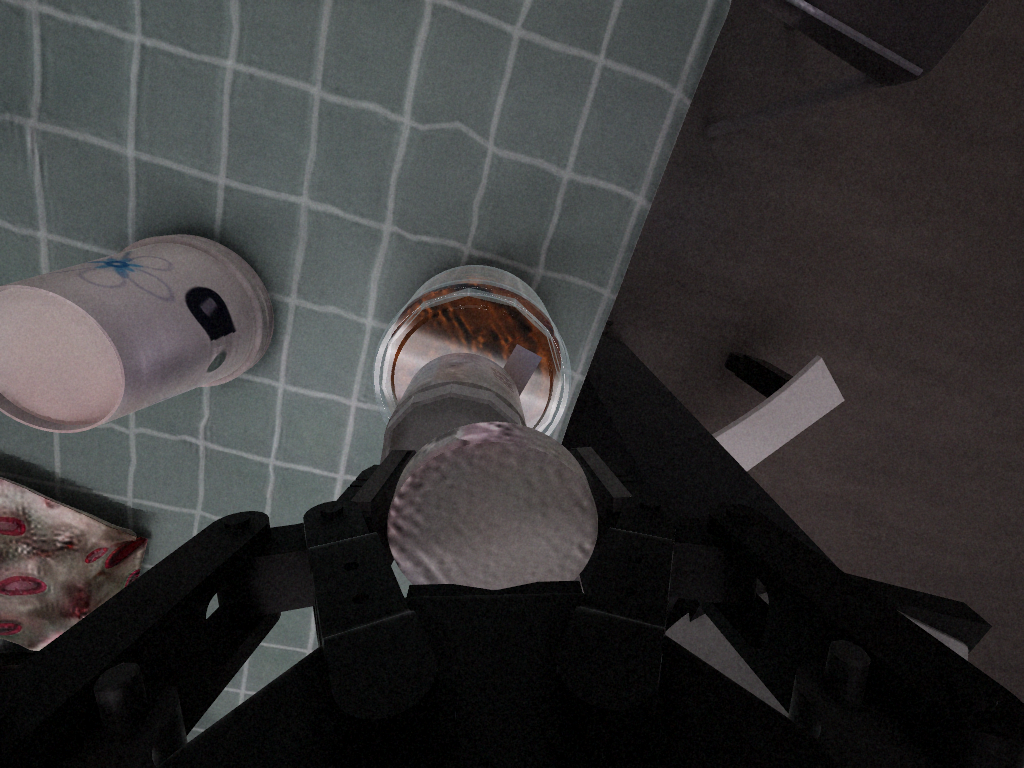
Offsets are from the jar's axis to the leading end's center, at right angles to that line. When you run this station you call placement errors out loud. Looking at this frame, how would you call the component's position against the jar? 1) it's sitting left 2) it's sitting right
2

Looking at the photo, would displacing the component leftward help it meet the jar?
Yes
